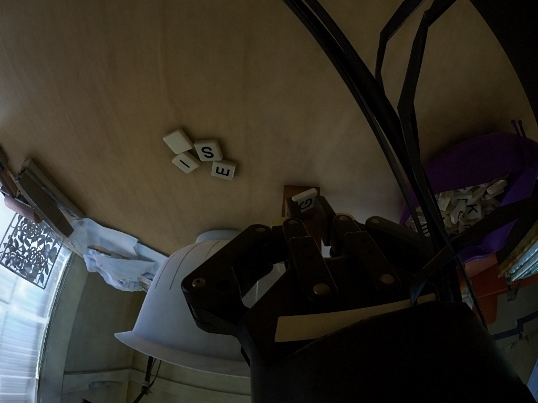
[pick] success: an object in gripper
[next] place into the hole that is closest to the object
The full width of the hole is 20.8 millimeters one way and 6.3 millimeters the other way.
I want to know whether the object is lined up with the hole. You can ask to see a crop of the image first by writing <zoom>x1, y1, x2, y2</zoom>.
<zoom>260, 150, 360, 250</zoom>
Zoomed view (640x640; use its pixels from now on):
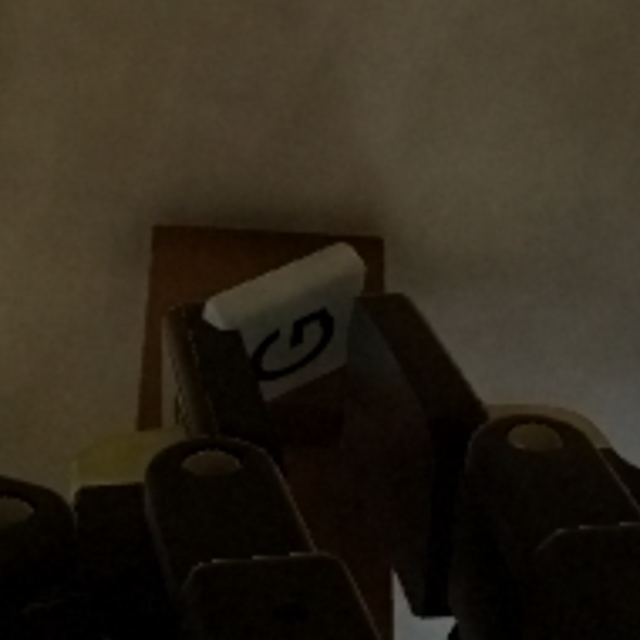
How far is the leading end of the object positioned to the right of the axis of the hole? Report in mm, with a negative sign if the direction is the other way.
0.4
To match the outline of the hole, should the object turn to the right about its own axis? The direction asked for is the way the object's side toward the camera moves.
no
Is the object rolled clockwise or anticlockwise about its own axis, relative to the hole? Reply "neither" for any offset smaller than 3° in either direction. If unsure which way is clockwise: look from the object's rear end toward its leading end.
anticlockwise
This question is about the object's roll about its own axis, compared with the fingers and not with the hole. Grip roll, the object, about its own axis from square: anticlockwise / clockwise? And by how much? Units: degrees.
anticlockwise, 23°
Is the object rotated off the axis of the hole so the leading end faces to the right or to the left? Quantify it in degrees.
right, 1°
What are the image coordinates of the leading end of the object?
(275, 382)
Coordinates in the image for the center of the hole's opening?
(266, 423)
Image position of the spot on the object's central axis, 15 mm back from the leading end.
(284, 304)
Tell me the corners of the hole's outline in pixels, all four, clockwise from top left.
(184, 397), (348, 407), (348, 449), (182, 439)
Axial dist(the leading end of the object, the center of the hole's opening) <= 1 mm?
no
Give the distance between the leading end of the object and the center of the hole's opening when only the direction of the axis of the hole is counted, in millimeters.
9.3 mm
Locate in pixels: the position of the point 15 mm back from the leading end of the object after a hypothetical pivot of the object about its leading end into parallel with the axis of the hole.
(286, 305)
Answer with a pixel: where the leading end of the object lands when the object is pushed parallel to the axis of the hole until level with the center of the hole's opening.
(269, 424)
